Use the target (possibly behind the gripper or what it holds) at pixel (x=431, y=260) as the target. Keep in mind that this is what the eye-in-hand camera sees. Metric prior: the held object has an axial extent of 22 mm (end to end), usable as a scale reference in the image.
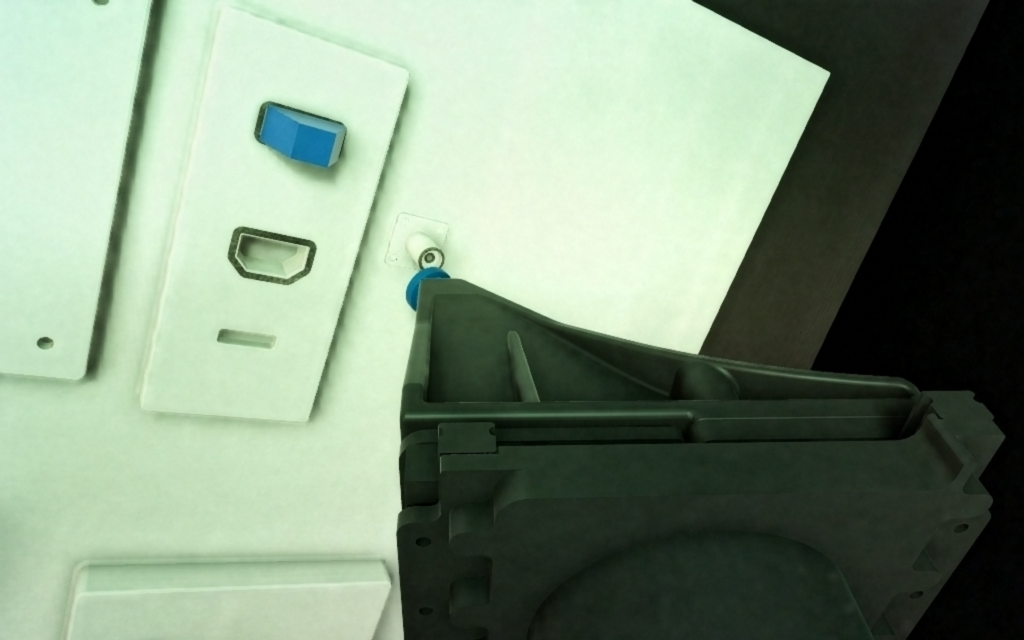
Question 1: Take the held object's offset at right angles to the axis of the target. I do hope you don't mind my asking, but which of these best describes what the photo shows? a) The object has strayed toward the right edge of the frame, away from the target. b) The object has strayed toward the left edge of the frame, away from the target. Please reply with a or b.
b
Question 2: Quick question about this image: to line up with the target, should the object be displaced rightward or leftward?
It should be displaced rightward.
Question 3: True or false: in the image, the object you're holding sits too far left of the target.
True
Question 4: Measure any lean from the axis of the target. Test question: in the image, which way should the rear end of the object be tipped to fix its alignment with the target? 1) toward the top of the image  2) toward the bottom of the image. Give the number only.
1
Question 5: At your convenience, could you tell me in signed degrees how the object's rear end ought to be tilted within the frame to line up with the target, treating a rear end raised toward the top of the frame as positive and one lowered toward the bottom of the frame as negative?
+8°
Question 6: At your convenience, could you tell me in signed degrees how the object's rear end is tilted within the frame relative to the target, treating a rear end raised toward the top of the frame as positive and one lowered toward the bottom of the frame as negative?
-8°
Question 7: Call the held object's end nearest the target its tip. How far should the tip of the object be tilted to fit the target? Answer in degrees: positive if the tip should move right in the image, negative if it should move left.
+11°
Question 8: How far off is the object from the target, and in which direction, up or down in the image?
3.9 mm down
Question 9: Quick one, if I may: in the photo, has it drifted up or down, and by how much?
Down, 3.9 mm
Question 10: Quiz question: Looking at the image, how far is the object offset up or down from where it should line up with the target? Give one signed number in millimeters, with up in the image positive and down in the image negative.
-3.9 mm
